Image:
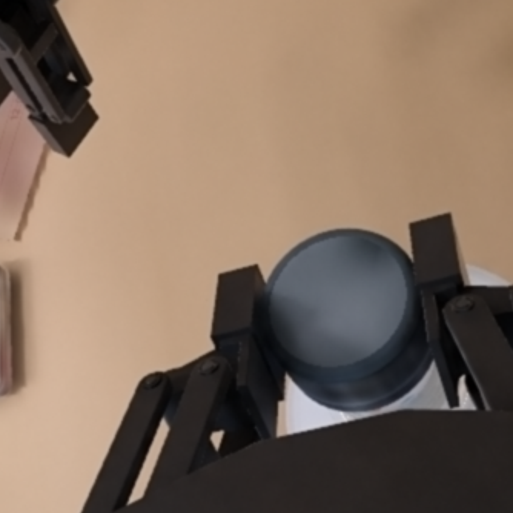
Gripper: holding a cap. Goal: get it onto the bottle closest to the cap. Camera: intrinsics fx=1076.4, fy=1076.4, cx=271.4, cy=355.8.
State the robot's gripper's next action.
Swing the cap's rear end 3 deg left and 6 deg down in the image, pivoting on its leading end. Shift the cap 1 mm right and 2 mm down in the image. Then guide it straight on.
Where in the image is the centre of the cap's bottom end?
(360, 337)
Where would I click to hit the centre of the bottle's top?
(376, 356)
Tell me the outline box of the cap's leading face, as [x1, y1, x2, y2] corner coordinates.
[284, 265, 440, 413]
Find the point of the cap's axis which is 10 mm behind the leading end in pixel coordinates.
(347, 317)
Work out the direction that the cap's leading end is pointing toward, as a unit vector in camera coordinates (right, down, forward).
[0.31, 0.35, 0.88]
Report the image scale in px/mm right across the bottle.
4.9
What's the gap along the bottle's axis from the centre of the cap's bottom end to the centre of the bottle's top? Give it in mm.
7 mm
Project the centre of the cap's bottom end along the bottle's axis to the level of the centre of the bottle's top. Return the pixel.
(370, 346)
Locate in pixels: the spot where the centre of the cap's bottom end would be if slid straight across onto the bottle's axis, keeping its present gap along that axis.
(366, 346)
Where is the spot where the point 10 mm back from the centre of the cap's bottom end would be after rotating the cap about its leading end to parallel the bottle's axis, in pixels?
(345, 322)
